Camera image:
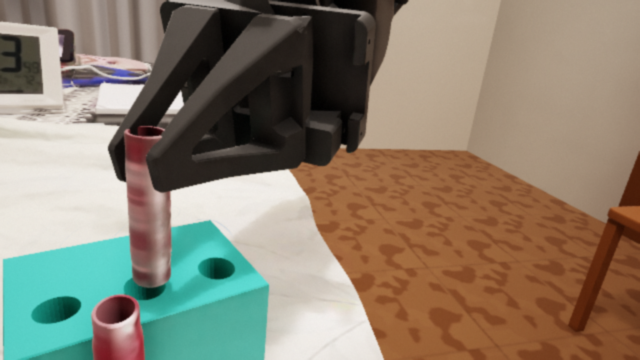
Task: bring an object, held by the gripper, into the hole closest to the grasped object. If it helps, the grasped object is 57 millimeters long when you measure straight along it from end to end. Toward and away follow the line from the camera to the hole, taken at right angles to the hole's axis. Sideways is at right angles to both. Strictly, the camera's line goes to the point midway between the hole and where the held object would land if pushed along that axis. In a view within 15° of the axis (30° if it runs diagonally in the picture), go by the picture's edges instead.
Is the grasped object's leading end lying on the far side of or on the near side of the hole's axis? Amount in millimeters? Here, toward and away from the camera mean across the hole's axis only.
0 mm
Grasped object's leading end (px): [151, 276]
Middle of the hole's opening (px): [144, 286]
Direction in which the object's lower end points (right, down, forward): [-0.12, 0.92, 0.36]
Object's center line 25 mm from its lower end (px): [149, 217]
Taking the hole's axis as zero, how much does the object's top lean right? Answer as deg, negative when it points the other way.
1
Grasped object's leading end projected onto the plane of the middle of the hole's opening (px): [152, 285]
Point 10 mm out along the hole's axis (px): [143, 263]
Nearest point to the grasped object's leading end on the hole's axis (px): [144, 277]
